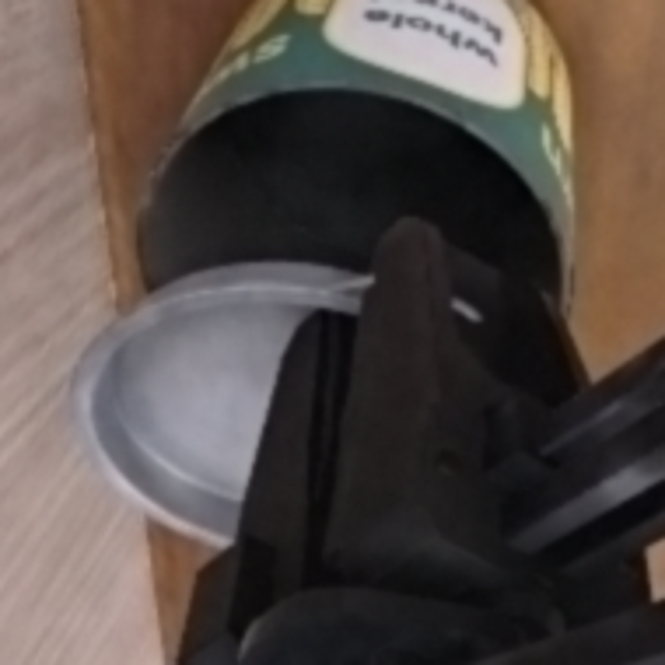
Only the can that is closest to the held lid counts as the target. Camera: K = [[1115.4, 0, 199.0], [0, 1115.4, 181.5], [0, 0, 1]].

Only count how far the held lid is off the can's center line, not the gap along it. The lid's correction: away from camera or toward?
Toward the camera.
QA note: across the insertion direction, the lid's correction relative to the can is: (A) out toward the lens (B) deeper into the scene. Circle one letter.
A
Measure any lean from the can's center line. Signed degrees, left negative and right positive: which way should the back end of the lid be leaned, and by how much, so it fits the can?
-7.4°
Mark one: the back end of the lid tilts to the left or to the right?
right
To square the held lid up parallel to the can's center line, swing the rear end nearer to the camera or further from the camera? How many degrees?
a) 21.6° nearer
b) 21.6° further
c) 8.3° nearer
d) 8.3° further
c
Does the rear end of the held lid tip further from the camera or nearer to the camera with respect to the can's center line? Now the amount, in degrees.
Further, 8.3°
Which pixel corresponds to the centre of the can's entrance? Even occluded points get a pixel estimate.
[343, 274]
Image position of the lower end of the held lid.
[297, 398]
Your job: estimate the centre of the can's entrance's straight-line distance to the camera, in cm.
16.8 cm
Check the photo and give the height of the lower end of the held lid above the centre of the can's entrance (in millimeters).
9.1 mm
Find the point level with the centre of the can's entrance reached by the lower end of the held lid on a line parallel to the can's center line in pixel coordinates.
[308, 359]
